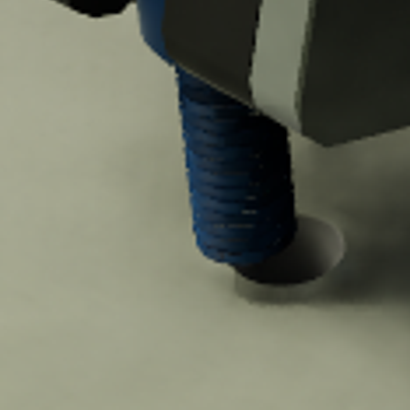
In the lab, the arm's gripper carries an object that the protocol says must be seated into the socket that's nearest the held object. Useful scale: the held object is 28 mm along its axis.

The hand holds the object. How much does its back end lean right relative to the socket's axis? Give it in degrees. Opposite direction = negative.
0
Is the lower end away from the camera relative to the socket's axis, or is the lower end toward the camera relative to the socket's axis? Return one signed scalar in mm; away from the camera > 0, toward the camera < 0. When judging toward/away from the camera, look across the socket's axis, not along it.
-3
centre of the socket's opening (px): (286, 248)
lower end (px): (245, 233)
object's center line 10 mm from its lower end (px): (235, 131)
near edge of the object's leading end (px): (248, 265)
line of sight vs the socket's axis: 52°
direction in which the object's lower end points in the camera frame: [0.14, 0.77, 0.62]
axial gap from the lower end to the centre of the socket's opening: 4 mm
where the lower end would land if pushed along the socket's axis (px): (250, 275)
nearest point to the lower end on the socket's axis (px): (281, 205)
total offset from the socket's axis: 4 mm
